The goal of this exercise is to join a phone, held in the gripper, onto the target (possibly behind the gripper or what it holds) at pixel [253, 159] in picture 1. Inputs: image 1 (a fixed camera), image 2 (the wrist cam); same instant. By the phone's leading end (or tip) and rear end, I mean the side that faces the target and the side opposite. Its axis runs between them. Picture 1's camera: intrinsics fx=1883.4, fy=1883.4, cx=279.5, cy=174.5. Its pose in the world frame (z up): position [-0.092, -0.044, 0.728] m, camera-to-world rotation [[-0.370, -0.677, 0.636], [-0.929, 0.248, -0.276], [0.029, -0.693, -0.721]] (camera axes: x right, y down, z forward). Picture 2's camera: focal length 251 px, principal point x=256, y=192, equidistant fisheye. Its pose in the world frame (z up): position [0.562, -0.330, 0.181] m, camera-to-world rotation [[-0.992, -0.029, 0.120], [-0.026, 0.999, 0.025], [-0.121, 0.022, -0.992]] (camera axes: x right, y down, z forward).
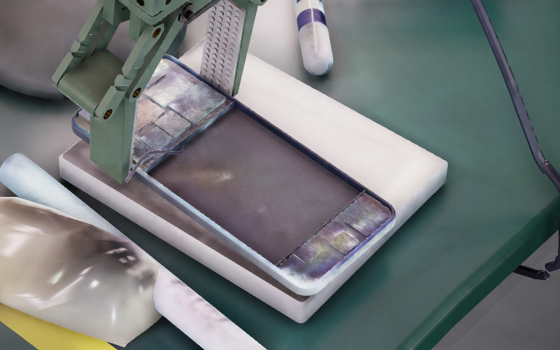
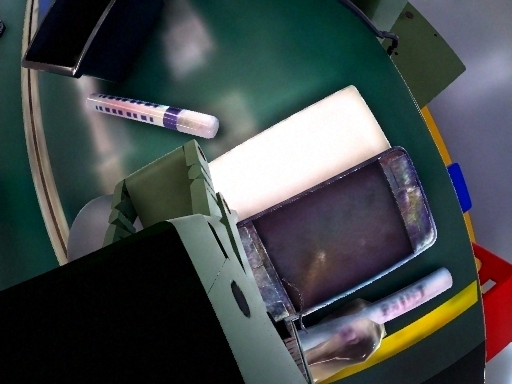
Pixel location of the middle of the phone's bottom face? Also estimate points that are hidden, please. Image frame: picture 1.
x=230, y=173

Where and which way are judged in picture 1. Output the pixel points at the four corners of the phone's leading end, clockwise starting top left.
x=63, y=127, x=162, y=56, x=402, y=220, x=307, y=303

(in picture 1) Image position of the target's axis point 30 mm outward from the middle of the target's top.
x=254, y=118

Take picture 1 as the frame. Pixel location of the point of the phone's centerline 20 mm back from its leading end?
x=232, y=147

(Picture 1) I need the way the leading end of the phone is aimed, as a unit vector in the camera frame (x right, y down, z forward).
[-0.06, 0.67, 0.74]

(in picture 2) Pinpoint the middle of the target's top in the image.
x=300, y=221

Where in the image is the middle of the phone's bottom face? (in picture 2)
x=315, y=249

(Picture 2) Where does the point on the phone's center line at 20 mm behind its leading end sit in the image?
x=321, y=256

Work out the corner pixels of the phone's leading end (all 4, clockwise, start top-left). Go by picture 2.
x=177, y=249, x=399, y=143, x=435, y=239, x=226, y=338

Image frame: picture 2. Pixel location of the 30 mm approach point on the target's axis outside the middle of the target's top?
x=303, y=229

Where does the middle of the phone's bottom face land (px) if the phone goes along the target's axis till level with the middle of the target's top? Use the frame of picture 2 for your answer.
x=314, y=247

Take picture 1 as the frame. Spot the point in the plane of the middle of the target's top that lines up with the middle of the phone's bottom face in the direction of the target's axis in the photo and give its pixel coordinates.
x=230, y=180

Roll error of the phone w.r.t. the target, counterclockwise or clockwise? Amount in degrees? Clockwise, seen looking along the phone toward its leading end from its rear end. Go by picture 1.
clockwise, 3.5°

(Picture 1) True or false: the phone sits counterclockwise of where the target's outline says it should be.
False.

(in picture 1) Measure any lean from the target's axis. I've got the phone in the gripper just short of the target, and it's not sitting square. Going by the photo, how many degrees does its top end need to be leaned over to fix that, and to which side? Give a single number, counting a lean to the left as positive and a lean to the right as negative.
2.0°

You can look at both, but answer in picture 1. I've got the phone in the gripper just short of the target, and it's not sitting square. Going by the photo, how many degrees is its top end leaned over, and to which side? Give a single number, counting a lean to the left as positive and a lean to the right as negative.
-2.0°

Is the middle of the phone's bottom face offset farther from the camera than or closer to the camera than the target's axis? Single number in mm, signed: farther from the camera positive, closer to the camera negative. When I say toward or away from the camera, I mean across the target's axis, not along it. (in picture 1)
-16

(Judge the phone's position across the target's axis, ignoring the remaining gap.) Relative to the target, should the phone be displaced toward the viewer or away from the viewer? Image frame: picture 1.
Away from the viewer

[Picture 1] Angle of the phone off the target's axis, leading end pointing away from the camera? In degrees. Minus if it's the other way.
1.6

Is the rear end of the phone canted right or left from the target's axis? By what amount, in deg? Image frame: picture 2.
right, 2.3°

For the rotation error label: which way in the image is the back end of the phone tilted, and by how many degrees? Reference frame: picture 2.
Right, 2.3°
